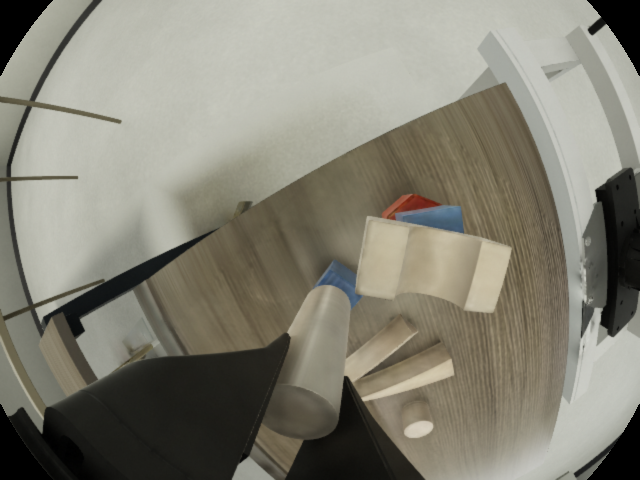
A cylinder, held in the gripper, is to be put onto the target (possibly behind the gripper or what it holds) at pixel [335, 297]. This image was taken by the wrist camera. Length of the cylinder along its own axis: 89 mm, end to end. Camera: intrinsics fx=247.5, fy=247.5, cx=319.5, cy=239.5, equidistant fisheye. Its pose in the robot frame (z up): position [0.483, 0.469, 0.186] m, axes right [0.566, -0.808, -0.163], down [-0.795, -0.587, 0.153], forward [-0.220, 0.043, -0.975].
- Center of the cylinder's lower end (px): [327, 306]
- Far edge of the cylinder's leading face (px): [321, 325]
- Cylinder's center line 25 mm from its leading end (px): [321, 325]
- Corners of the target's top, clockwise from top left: [329, 268], [365, 294], [339, 323], [305, 300]
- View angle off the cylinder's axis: 25.7 deg
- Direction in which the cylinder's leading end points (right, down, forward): [0.15, -0.16, 0.98]
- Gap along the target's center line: 14 mm
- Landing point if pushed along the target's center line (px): [330, 298]
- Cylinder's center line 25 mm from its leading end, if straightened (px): [321, 325]
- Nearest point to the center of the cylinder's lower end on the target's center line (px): [332, 305]

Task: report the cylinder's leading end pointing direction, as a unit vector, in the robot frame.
[0.00, 0.02, -1.00]

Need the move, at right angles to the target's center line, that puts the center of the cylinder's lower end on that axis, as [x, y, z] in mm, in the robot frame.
[2.5, -2.3, 0.0]

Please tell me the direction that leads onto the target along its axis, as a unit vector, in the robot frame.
[0.00, 0.00, -1.00]

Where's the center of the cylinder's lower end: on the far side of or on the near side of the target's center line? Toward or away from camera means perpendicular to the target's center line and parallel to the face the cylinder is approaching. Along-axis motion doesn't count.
Far side

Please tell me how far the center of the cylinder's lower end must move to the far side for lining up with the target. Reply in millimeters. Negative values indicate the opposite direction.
-2

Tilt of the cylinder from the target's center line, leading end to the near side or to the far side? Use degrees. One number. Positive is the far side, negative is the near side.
-0.3
